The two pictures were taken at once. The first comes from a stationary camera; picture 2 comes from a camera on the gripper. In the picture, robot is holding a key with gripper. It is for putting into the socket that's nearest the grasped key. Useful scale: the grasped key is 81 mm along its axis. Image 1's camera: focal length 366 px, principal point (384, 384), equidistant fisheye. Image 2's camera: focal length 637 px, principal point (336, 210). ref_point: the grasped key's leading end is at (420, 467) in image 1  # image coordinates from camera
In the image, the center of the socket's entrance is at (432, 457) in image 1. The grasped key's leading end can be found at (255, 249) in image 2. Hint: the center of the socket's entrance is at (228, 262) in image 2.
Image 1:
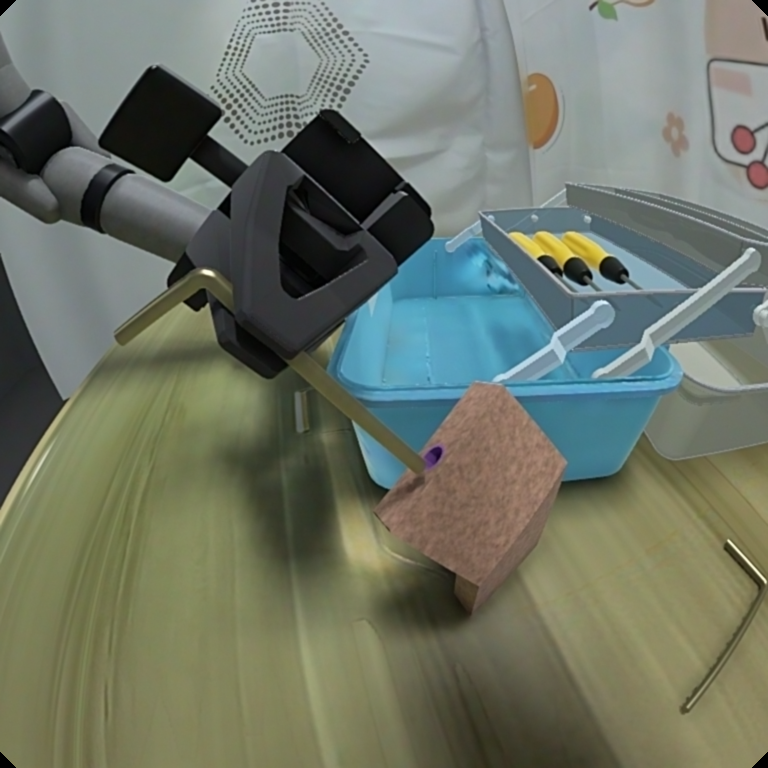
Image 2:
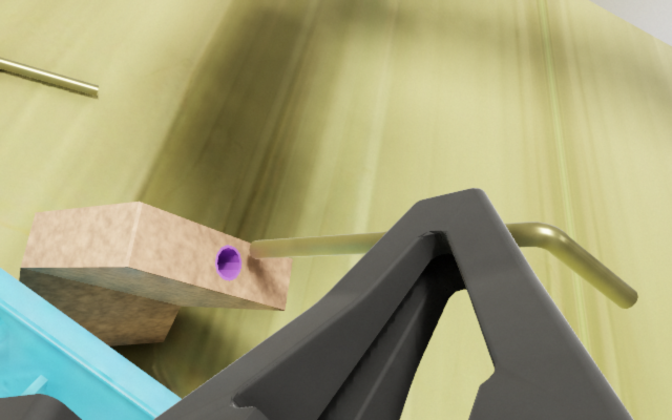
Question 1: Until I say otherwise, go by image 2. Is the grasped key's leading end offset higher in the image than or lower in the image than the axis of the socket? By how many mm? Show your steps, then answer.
Leading end at (255, 249), socket at (228, 262)
Gap along the axis ≈ 3.6 mm
Pushed straight in, it lands at (244, 250)
Its miss has a component of 12.5 px toward the top of the picture
Scale that way ≈ 4.13 px/mm
Offset = 12.5 / 4.13 = 3.0 mm
So: Higher, 3.0 mm
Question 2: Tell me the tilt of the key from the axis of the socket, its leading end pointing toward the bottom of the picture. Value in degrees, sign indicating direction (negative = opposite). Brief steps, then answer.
Leading end at (255, 249)
50 mm back along its center line: (440, 240)
If it were straight, that would be at (440, 244)
The difference has a component of 4.0 px toward the top of the picture
At about 5.1 px/mm, that's 4.0 / 5.1 = 0.8 mm
Its back end leans asin(0.8 / 50) = 1° that way, so its leading end points toward the bottom of the picture
So: 1
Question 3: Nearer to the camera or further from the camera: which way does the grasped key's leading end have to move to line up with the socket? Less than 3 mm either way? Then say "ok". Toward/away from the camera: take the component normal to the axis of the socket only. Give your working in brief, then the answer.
Image 2: leading end at (255, 249), socket at (228, 262)
Image 1: leading end at (420, 467), socket at (432, 457)
Let g be the gap along the axis, d the offset away from image 2's camera, and s the offset downward in image 2
s ≈ -3.0 mm
In image 2 it looks 6.5 mm out along the axis: 0.69 g + 0.72 d + 0.01 s = 6.5
In image 1 it looks 0.6 mm out along the axis: 0.85 g - 0.19 d + 0.49 s = 0.6
Solving: g = 3.7 mm, d = 5.5 mm
So: Nearer
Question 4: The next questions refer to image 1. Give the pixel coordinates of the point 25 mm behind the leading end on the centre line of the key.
(351, 408)
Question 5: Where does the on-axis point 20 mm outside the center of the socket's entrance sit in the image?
(382, 413)
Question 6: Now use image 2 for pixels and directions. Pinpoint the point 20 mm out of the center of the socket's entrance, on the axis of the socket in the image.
(292, 262)
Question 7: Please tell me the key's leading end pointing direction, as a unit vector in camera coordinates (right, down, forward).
[-0.80, 0.07, 0.59]
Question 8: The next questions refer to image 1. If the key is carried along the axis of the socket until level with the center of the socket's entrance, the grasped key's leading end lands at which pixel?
(429, 474)
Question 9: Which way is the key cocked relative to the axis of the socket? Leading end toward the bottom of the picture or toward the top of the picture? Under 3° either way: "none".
none
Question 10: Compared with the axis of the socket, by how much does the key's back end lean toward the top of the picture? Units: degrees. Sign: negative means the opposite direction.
0
